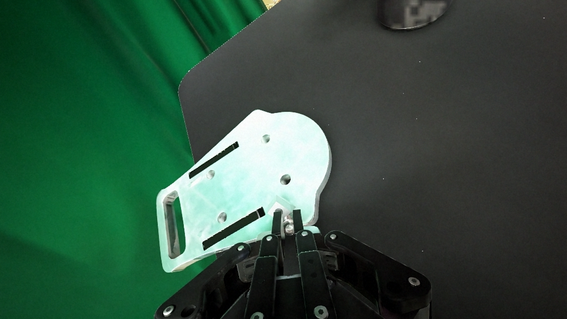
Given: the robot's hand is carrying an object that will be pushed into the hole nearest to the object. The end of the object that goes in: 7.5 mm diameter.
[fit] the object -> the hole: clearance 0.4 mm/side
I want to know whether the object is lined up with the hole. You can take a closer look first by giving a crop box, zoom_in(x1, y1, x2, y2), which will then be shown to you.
zoom_in(240, 180, 340, 280)
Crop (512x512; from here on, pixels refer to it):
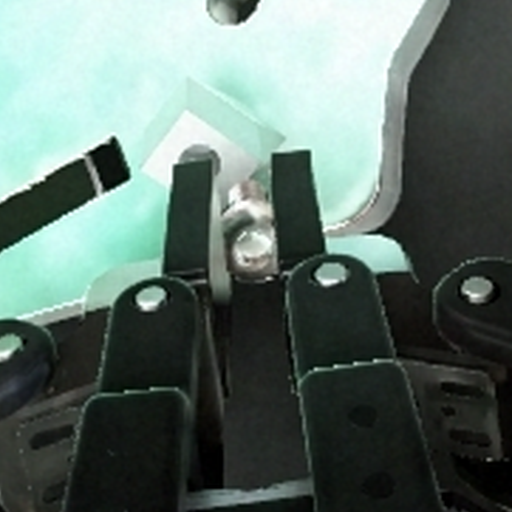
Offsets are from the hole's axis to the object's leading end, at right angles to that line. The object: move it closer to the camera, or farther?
Closer
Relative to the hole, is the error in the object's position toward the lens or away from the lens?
Away from the lens
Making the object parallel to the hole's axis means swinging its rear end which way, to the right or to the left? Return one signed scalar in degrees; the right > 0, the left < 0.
1
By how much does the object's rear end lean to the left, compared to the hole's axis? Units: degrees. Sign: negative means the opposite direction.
1
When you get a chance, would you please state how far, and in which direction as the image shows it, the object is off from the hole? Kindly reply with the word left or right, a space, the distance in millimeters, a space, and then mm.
right 9 mm
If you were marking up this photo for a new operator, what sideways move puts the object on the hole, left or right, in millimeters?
Left, 9 mm
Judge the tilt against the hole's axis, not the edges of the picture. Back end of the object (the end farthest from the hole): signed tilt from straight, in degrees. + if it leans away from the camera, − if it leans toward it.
-6°
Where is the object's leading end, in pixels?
(248, 198)
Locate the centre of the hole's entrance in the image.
(199, 164)
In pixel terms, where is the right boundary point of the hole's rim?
(220, 162)
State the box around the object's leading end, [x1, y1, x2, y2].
[229, 179, 268, 218]
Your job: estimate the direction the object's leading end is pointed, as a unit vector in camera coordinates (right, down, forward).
[-0.01, -0.07, 1.00]
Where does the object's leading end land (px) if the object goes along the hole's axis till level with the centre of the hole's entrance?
(248, 197)
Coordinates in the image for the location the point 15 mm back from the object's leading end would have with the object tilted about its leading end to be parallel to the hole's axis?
(253, 237)
